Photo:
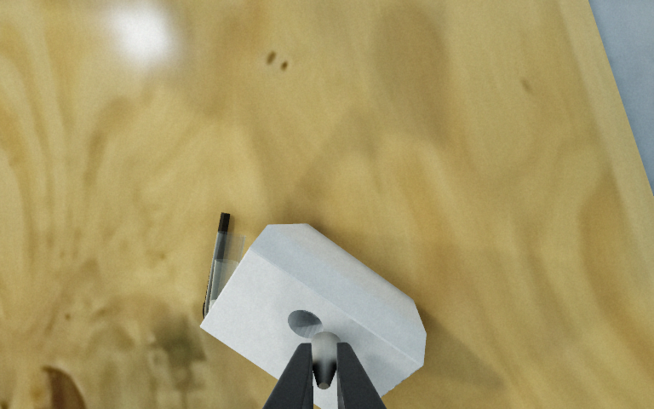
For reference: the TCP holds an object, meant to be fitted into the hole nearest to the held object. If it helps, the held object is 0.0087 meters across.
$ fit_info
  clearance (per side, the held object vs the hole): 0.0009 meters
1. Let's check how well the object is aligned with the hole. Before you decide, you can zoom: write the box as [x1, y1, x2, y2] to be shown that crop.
[270, 280, 390, 400]
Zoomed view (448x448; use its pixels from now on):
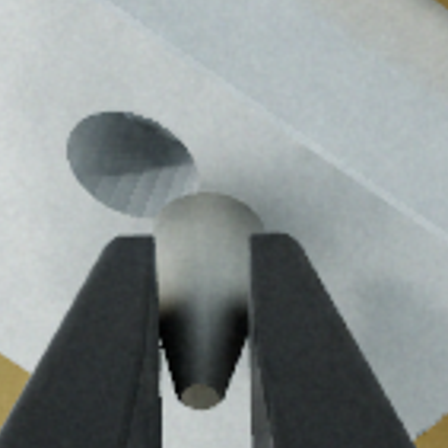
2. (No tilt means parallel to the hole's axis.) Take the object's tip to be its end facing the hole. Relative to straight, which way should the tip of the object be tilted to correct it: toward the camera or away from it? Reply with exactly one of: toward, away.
toward
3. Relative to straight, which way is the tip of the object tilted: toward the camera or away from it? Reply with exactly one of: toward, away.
away
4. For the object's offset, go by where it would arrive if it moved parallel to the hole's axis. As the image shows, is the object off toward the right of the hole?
Yes
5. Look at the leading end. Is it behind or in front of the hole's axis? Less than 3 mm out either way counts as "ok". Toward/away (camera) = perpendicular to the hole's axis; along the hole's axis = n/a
ok
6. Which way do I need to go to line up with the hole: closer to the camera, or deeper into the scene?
Closer to the camera.
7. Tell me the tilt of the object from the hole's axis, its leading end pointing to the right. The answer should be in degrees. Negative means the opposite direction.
-12
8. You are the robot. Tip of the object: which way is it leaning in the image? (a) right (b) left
b
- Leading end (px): (207,238)
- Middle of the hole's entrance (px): (132,166)
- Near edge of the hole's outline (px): (150,119)
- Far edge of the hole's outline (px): (114,210)
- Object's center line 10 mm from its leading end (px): (202,343)
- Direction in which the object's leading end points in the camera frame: [0.03, -0.41, 0.91]
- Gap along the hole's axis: 1 mm
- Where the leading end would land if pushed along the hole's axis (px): (212,226)
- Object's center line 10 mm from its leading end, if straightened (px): (167,346)
